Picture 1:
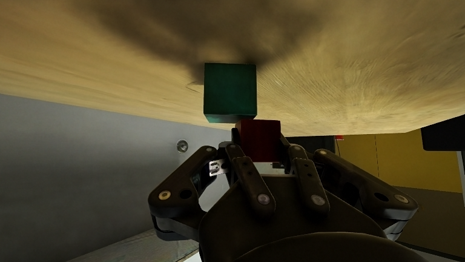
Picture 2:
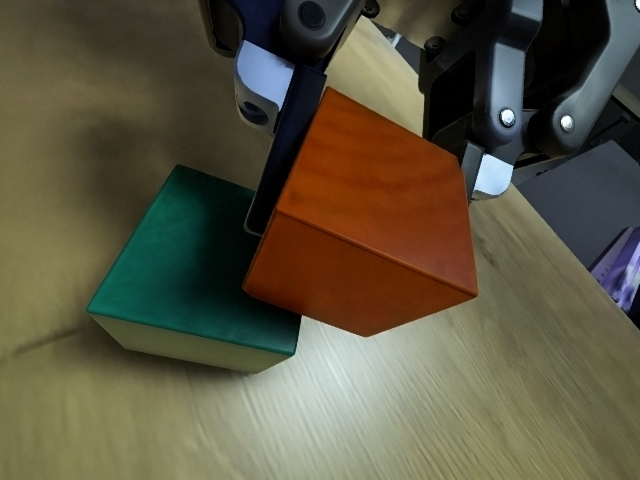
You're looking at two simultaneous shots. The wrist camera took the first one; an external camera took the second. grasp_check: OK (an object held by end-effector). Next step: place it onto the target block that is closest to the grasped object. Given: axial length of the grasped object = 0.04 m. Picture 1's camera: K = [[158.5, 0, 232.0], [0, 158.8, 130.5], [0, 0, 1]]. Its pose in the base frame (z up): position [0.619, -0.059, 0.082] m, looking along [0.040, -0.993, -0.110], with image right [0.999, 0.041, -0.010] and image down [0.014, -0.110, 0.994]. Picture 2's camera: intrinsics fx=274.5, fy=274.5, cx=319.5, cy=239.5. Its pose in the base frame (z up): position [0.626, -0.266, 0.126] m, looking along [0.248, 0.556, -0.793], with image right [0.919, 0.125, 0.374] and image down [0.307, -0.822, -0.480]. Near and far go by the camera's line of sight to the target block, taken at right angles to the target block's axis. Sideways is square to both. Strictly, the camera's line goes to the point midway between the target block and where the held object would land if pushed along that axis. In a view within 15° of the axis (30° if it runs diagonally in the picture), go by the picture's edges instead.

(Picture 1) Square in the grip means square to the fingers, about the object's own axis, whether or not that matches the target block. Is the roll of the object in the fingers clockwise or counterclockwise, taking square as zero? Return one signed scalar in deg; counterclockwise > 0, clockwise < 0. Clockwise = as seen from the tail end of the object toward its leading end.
-5.5
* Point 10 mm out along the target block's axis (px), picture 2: (234, 232)

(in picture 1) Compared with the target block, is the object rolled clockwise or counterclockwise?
Clockwise
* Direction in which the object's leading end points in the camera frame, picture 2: [-0.37, 0.47, 0.80]
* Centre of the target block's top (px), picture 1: (229, 119)
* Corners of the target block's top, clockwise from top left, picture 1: (203, 114), (257, 115), (249, 123), (208, 123)
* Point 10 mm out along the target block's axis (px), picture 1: (229, 129)
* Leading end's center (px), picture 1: (255, 122)

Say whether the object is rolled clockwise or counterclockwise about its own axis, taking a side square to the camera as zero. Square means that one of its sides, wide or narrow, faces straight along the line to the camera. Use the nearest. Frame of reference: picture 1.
Clockwise

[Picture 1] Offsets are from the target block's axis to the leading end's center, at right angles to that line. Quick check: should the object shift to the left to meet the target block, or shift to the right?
It should shift to the left.

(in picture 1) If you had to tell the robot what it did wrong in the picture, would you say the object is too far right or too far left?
I'd say it's too far right.
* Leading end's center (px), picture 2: (320, 258)
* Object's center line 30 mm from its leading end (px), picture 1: (255, 151)

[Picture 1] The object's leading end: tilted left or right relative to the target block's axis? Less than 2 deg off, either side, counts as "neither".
neither

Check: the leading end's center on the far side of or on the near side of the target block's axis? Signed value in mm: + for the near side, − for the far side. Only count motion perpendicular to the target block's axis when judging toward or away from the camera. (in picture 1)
+1.6

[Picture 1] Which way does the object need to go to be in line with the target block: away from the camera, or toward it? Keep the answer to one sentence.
It needs to go away from the camera.
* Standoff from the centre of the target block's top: 2.9 mm
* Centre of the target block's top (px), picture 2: (230, 249)
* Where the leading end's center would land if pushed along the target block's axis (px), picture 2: (317, 262)
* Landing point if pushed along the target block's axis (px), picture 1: (255, 119)
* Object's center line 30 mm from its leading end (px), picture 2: (369, 204)
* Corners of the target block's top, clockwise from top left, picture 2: (176, 160), (320, 212), (296, 357), (80, 311)

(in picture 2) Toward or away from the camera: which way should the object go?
Toward the camera

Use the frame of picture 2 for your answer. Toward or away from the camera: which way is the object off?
Away from the camera
